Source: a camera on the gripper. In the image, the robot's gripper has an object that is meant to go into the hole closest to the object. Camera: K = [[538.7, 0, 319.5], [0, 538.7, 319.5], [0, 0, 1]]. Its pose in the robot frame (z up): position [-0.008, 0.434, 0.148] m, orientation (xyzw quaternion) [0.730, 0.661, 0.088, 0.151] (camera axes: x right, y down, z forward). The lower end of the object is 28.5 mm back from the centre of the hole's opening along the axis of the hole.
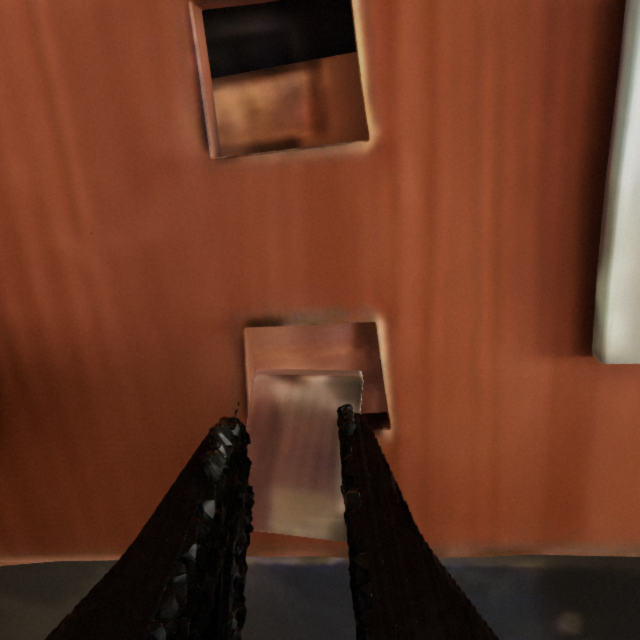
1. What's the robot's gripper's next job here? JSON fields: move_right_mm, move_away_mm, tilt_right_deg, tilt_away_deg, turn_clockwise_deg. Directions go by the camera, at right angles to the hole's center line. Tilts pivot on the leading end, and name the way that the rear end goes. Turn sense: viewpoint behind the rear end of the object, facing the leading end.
{"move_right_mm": 0.0, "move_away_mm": -0.7, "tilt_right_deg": 0, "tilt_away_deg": 12, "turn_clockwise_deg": 0}
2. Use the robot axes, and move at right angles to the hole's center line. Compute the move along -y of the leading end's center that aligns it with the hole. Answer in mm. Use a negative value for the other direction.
-0.3
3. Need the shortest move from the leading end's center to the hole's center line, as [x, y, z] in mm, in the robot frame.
[-0.7, 0.3, 0.0]
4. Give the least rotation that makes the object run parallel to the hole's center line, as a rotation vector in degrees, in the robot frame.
[3, 12, 0]
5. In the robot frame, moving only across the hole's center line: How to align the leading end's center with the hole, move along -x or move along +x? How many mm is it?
-x, 0.7 mm
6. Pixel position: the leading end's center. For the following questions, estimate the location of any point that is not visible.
x=300, y=445
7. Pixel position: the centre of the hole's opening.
x=312, y=380
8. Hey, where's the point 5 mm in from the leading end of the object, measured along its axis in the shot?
x=298, y=454
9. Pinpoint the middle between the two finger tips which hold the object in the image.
x=293, y=433
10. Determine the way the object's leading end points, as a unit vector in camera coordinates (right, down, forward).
[0.04, -0.13, 0.99]
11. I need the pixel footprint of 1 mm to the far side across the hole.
3.6
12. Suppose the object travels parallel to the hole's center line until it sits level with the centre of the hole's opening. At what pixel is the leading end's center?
x=312, y=382
